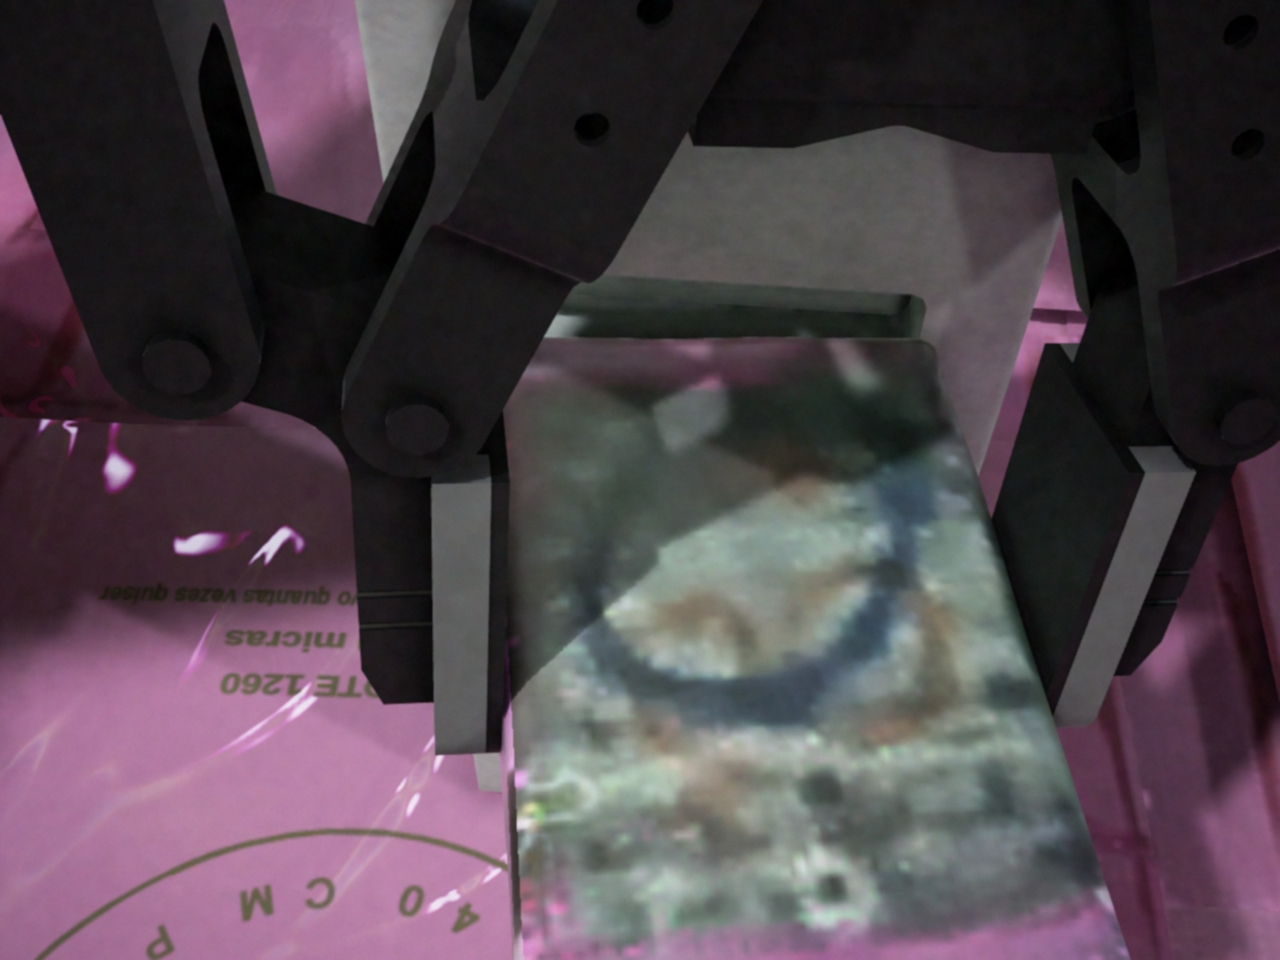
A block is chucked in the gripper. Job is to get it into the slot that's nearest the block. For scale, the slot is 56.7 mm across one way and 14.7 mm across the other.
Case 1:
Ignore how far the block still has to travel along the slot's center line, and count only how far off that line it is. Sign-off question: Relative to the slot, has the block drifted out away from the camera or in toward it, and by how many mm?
In toward the camera, 1.4 mm
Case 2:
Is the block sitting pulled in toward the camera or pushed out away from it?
Pulled in toward the camera, 1.4 mm.
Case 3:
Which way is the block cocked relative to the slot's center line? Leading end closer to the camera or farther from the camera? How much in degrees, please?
1° closer
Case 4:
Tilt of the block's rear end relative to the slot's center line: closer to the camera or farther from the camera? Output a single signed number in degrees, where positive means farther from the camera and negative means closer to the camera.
1
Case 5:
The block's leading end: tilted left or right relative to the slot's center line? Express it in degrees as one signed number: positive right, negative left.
-10
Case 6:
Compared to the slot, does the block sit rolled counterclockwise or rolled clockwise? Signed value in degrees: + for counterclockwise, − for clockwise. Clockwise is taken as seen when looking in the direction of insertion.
-5
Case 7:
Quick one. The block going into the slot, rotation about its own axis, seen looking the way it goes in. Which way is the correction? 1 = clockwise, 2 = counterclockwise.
2
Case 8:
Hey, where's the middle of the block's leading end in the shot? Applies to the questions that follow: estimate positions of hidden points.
(707, 367)
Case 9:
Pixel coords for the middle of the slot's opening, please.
(701, 322)
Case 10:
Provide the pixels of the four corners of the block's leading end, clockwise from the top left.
(487, 330), (933, 330), (905, 400), (484, 403)
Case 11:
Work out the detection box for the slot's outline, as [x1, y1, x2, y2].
[480, 266, 930, 374]
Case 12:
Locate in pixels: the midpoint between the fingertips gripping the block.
(755, 663)
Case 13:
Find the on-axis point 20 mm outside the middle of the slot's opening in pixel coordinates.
(693, 439)
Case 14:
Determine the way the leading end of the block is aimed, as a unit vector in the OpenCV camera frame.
[-0.10, -0.79, 0.60]
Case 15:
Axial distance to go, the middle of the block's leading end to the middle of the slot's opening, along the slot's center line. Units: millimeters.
9.2 mm
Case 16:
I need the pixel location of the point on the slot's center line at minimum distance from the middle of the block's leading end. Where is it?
(697, 374)
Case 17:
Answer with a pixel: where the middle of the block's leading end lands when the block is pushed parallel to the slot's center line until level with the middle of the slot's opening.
(710, 315)
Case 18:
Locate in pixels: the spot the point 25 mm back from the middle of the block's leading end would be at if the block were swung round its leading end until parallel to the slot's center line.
(697, 527)
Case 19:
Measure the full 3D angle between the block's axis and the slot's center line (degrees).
10
